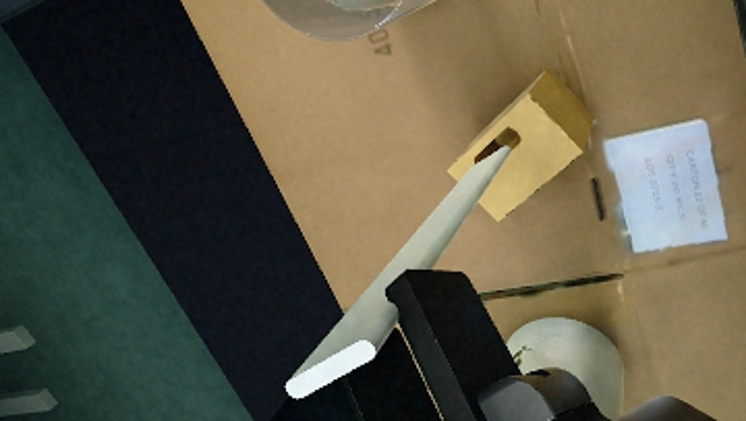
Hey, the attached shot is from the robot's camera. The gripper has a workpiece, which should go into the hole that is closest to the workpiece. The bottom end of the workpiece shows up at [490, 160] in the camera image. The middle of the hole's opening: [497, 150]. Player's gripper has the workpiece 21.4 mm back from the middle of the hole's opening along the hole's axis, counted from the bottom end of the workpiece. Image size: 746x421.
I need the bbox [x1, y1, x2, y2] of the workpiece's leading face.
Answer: [468, 144, 512, 176]

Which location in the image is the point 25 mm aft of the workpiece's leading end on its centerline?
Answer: [478, 176]

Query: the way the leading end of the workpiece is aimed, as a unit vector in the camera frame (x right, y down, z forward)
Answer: [0.17, -0.33, 0.93]

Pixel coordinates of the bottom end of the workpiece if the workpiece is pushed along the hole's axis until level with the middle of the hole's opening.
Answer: [502, 144]

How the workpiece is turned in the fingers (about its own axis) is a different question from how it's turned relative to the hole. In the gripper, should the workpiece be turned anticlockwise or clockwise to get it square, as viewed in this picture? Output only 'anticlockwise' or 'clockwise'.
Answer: anticlockwise

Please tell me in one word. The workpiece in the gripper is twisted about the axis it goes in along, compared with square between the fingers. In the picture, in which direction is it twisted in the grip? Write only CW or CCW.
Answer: CW

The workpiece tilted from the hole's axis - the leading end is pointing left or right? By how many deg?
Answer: 4° left

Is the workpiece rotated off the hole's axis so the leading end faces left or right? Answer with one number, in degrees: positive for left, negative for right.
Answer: 4

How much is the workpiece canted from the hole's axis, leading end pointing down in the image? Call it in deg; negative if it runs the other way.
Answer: 7

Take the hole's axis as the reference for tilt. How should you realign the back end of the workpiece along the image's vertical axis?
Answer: Tilt it down

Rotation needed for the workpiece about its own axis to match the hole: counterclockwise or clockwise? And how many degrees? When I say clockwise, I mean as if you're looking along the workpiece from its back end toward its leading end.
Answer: 11° counterclockwise

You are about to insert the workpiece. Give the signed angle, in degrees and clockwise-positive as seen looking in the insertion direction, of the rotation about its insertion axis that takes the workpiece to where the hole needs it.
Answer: -11°

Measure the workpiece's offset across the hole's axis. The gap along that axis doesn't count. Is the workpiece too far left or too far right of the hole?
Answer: right
